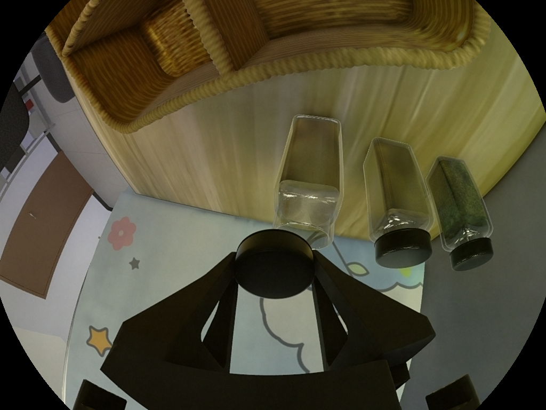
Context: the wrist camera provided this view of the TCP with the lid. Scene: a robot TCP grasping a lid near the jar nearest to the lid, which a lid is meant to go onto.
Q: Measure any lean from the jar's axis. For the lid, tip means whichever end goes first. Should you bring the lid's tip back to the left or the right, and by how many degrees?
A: The right, 8°

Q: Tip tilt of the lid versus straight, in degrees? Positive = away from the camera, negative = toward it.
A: +28°

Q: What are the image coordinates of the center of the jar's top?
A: (301, 238)

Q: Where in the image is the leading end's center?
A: (274, 259)

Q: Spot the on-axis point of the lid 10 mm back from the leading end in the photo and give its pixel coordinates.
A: (274, 272)

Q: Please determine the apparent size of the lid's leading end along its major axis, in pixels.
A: 77

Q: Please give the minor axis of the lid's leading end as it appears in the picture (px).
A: 55

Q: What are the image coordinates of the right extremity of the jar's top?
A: (332, 243)

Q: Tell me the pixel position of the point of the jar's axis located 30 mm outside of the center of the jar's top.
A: (293, 288)

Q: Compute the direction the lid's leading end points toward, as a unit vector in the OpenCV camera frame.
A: [0.04, -0.48, 0.87]

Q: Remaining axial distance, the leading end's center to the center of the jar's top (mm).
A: 16.1 mm

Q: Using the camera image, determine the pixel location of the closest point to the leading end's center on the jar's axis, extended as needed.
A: (297, 264)

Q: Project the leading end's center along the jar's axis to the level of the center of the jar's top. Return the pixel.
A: (280, 234)
